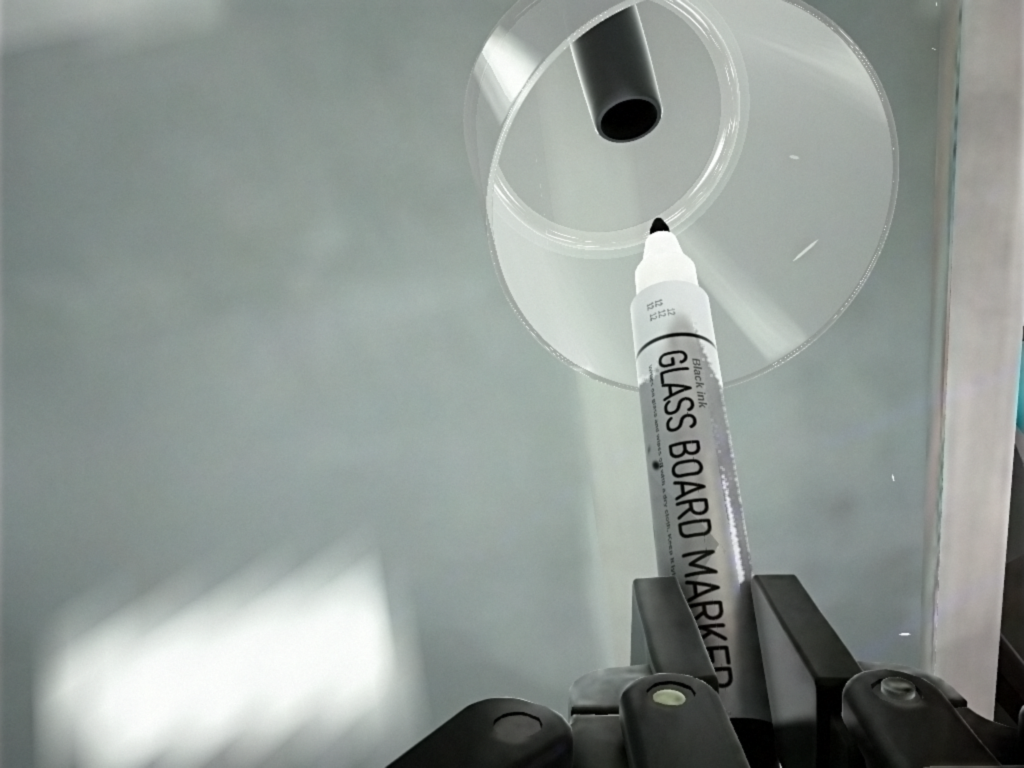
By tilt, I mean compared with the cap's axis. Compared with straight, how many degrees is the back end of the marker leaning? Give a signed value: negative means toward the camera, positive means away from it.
-9°

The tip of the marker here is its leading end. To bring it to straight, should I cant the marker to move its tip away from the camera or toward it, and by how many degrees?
Tip toward the camera, 9°

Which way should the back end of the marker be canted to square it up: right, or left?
It should be canted right.

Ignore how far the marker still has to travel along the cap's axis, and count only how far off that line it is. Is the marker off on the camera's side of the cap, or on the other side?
the camera's side

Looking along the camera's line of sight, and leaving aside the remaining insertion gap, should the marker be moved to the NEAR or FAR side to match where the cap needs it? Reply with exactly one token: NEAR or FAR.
FAR
